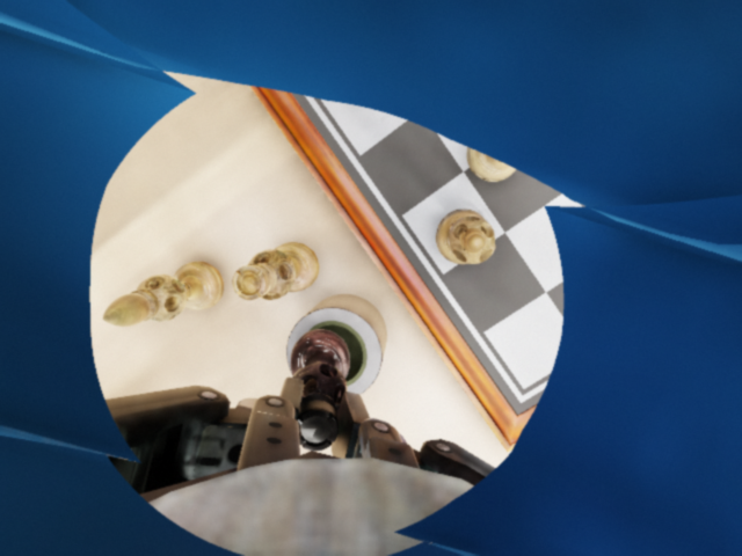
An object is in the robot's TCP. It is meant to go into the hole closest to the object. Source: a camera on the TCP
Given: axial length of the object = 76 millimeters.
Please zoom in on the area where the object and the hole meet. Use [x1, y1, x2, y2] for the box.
[190, 270, 390, 470]
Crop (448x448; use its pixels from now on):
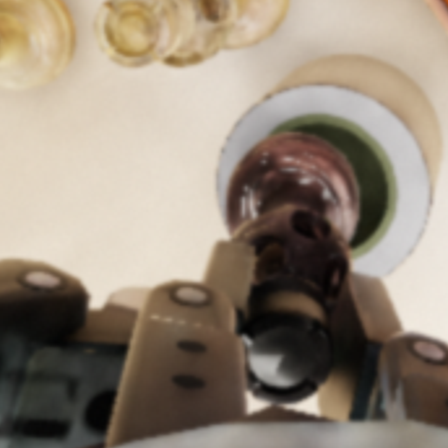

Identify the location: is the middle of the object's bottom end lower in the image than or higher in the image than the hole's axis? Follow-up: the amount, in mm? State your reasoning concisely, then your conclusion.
Leading end at (293, 195), hole at (322, 190)
Gap along the axis ≈ 5.7 mm
Pushed straight in, it lands at (298, 188)
Its miss has a component of 1.4 px toward the top of the picture
Scale that way ≈ 4.06 px/mm
Offset = 1.4 / 4.06 = 0.3 mm
Answer: higher, 0.3 mm

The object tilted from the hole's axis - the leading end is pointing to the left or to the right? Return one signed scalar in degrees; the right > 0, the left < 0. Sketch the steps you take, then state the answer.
Leading end at (293, 195)
50 mm back along its center line: (290, 282)
If it were straight, that would be at (236, 280)
The difference has a component of 52.3 px to the right
At about 5.36 px/mm, that's 52.3 / 5.36 = 9.8 mm
Its rear end leans asin(9.8 / 50) = 11° that way, so its leading end points to the left
Answer: -11

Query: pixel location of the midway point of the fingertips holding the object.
(287, 311)

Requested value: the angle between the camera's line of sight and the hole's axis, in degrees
20°

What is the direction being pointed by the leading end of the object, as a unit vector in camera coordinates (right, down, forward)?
[-0.10, -0.15, 0.98]
